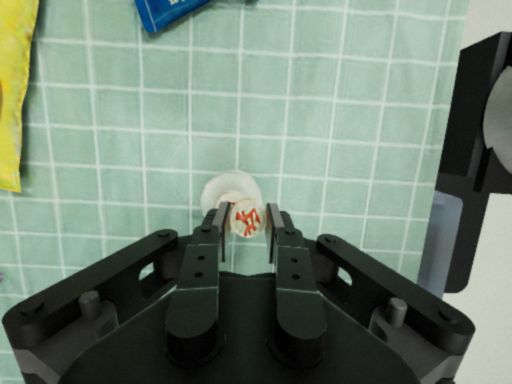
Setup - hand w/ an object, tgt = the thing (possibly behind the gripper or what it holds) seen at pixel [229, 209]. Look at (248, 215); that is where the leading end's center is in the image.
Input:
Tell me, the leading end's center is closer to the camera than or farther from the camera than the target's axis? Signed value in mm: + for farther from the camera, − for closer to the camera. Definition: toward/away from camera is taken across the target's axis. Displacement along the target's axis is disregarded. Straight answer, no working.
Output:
-7.0

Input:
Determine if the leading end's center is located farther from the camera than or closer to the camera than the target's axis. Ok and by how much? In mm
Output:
Closer, 7.0 mm

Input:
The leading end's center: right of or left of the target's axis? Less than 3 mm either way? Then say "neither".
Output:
Right

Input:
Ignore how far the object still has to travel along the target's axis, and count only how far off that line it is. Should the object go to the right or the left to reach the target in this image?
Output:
The left

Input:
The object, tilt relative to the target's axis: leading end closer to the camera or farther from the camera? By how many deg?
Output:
Farther, 2°

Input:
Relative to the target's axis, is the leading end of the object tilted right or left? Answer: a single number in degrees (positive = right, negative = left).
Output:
-1
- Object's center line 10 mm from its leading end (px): (248, 219)
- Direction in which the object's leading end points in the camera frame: [-0.03, -0.16, 0.99]

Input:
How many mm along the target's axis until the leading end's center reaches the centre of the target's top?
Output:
Can't tell exactly from this far: about 13 to 33 mm. A closer look would help.
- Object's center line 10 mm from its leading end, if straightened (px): (248, 220)
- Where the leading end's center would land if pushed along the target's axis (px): (249, 205)
